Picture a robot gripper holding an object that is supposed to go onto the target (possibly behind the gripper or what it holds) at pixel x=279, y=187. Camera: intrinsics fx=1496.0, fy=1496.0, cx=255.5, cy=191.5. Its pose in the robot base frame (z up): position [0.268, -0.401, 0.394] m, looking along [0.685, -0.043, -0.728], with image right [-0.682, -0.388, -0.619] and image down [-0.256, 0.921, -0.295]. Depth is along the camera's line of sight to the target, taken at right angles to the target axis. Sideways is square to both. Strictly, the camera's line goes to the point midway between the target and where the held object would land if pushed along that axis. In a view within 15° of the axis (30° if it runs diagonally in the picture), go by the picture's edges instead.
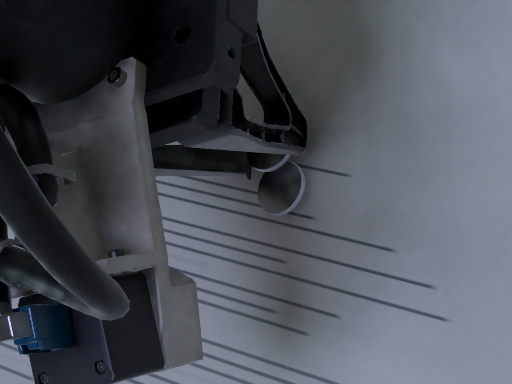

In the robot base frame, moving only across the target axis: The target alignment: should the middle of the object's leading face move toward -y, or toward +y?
+y

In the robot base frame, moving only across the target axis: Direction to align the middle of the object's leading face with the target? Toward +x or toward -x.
-x

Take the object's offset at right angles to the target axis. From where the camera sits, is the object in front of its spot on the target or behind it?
behind

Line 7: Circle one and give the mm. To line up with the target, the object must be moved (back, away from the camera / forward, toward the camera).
Forward, toward the camera, 10 mm
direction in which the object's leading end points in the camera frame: [0.57, 0.39, 0.72]
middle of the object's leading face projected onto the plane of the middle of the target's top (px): [275, 148]
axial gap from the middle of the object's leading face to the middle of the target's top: 1 mm
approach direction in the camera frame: [0.62, 0.30, 0.73]

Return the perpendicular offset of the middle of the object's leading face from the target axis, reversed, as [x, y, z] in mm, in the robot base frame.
[-8.9, 12.5, 0.0]
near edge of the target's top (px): [297, 196]
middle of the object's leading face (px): [273, 147]

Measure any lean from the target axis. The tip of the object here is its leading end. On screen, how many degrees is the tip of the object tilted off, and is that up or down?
6.0°, down

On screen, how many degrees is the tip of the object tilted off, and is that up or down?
6.0°, down
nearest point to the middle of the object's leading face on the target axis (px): [277, 186]
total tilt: 6.0 degrees
